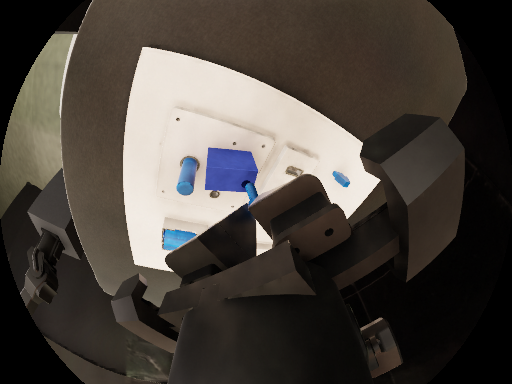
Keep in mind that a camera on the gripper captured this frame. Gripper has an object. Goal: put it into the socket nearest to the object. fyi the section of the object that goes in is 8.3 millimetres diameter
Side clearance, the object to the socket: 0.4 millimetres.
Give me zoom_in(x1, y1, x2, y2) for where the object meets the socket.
zoom_in(200, 130, 300, 230)
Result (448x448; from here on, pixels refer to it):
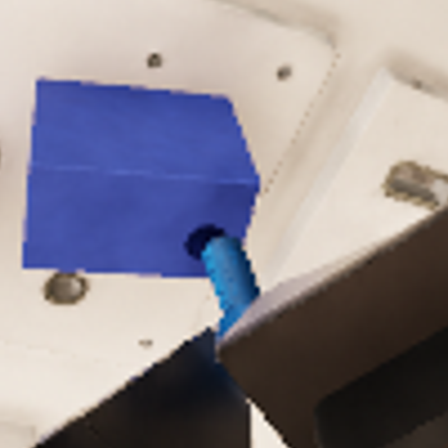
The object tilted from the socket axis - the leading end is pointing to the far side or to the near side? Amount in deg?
Near side, 6°
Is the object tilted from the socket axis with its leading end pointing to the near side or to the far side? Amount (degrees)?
Near side, 6°
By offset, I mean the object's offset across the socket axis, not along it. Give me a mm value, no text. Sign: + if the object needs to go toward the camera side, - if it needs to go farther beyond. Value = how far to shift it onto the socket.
-2
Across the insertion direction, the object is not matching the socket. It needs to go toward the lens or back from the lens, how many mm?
Back from the lens, 2 mm.
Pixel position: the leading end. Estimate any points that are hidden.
(223, 250)
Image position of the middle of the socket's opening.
(207, 243)
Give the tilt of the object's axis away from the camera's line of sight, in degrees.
45°
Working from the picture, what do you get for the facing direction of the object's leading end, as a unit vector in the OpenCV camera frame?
[-0.26, -0.69, 0.68]
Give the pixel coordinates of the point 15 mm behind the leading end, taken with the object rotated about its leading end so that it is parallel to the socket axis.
(236, 301)
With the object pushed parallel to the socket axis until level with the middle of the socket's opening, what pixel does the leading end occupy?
(218, 232)
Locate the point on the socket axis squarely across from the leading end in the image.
(211, 262)
